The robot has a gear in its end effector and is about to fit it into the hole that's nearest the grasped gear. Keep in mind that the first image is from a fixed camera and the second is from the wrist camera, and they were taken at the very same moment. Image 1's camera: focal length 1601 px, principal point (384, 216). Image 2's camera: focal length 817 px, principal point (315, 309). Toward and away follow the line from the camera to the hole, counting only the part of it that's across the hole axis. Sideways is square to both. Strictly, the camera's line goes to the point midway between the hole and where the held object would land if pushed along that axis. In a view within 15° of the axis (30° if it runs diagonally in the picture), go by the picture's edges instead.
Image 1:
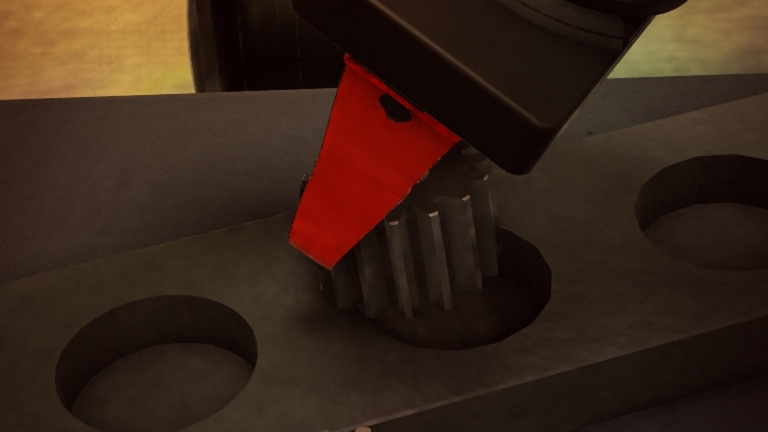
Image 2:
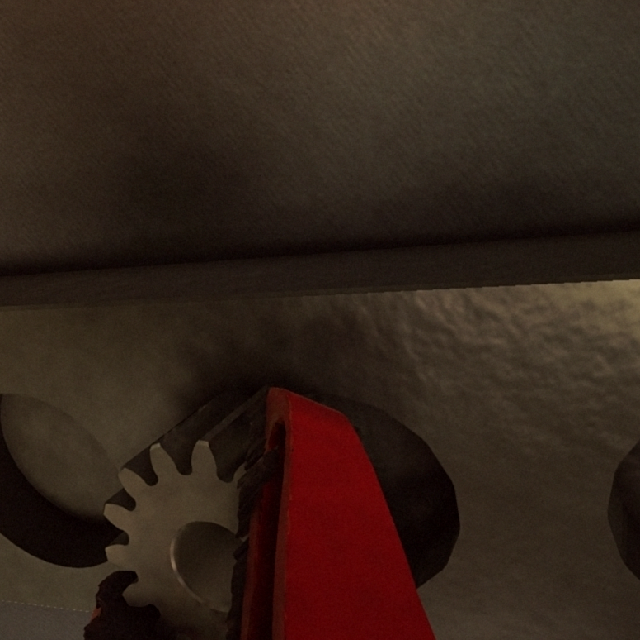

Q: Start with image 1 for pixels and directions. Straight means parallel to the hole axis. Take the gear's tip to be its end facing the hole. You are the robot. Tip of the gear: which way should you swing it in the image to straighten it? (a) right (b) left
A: b

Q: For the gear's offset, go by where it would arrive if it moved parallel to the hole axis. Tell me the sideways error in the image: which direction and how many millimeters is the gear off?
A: Left, 9.4 mm

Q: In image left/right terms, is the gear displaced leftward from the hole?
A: Yes

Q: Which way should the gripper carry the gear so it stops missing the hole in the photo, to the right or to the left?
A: It should carry it to the right.

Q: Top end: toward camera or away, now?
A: away

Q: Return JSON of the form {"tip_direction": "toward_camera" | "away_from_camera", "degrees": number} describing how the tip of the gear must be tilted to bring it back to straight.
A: {"tip_direction": "away_from_camera", "degrees": 6}

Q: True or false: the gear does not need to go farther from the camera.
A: True

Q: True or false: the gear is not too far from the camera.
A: False

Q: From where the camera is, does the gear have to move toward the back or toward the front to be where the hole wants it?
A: front
